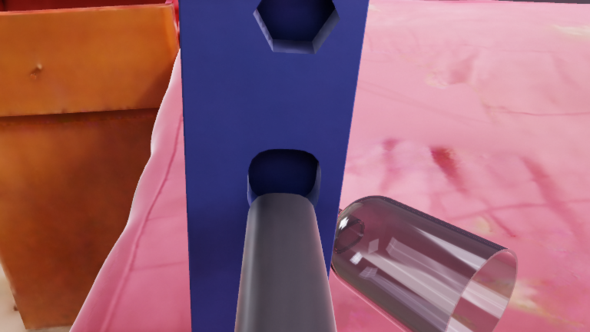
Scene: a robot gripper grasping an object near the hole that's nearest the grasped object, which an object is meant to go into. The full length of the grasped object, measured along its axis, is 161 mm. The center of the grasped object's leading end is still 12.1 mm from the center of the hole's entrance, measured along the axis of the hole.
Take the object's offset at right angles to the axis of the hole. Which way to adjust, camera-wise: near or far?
Near.

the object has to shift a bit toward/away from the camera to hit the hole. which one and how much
toward, 8.1 mm

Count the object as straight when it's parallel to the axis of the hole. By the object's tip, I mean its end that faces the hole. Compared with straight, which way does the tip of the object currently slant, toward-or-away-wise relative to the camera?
Away from the camera

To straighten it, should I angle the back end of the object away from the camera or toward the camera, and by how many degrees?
Away from the camera, 14 degrees

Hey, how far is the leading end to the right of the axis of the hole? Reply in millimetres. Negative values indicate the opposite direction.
-1.6

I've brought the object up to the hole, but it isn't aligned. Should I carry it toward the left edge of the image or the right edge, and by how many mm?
The right edge, 1.6 mm

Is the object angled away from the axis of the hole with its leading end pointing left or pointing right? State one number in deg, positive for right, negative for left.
0

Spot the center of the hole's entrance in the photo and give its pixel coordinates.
[283, 185]

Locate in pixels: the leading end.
[281, 229]

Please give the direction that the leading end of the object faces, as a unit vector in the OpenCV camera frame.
[-0.04, -0.30, 0.95]

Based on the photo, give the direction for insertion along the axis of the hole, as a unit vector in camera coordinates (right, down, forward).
[-0.05, -0.52, 0.85]

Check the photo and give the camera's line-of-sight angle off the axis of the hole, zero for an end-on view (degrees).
33°

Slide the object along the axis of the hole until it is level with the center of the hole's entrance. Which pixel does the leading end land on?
[280, 206]

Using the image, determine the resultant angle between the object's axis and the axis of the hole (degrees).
14°

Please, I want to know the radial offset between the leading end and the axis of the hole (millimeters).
8.3 mm
